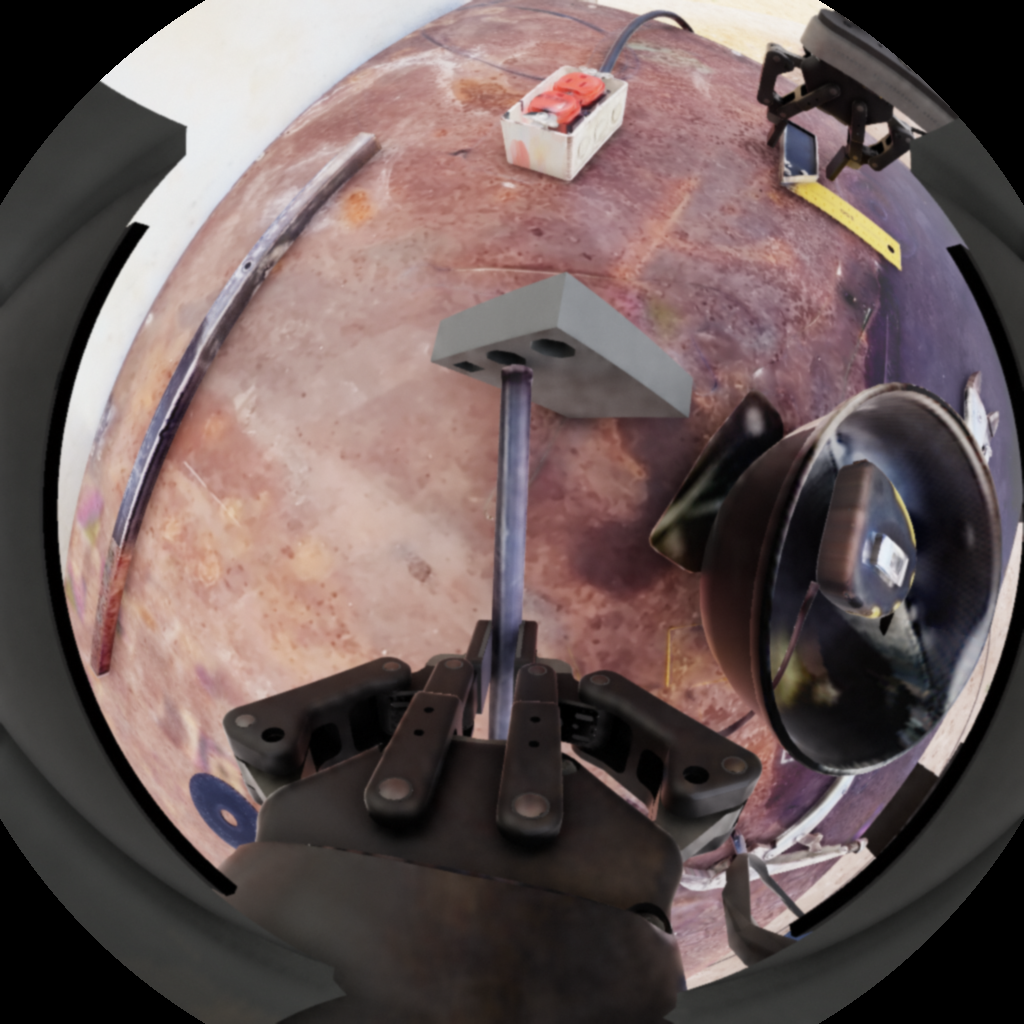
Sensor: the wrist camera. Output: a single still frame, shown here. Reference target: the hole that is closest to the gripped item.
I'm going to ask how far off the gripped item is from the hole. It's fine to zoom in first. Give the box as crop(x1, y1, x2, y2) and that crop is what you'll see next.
crop(440, 310, 610, 480)
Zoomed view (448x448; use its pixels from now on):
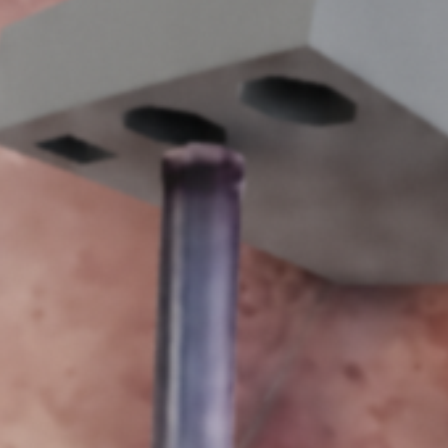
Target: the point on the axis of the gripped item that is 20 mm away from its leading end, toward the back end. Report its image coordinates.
[198, 281]
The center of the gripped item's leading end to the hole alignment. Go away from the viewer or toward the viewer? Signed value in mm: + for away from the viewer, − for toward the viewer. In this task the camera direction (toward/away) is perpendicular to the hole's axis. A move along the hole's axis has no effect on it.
0
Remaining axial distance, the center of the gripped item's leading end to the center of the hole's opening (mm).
3 mm
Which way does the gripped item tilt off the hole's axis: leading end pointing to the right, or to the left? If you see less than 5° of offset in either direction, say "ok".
Left
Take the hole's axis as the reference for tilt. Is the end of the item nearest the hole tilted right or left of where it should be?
left
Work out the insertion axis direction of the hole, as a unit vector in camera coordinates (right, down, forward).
[0.18, -0.98, -0.02]
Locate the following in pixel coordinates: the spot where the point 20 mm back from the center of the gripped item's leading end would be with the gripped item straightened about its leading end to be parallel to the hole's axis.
[179, 278]
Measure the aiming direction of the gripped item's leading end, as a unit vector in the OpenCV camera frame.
[0.04, -1.00, -0.02]
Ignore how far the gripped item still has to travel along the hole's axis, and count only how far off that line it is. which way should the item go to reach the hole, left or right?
left
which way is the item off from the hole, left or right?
right
